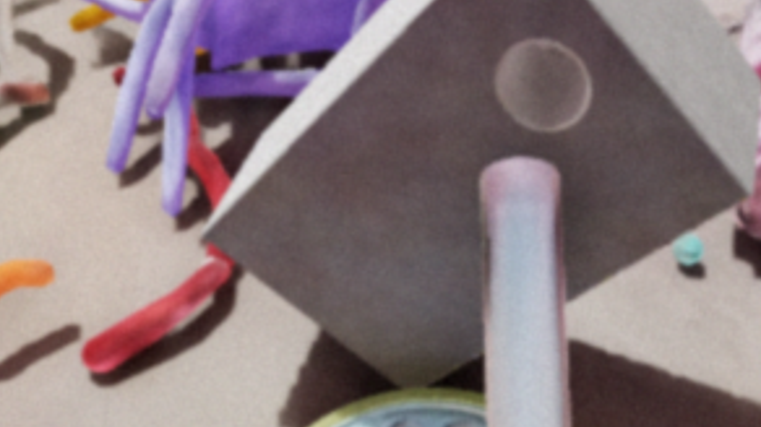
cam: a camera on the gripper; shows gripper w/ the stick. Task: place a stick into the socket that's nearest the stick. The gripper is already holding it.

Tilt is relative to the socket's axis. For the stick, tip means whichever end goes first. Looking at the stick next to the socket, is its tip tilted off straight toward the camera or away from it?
Its tip is tilted off toward the camera.
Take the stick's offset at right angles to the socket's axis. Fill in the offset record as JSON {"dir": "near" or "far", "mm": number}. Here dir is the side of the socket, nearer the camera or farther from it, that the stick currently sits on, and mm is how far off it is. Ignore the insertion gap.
{"dir": "far", "mm": 4.2}
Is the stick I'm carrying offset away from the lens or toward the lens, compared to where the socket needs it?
It's offset away from the lens.
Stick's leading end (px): (520,178)
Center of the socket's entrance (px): (542,87)
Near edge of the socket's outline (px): (556,46)
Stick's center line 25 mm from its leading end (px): (526,368)
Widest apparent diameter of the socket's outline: 90 px
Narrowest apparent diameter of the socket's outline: 80 px
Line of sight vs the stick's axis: 61 degrees
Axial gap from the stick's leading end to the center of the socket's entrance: 13.7 mm
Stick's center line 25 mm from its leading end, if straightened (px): (474,314)
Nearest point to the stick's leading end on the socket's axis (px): (521,148)
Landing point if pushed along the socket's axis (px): (540,116)
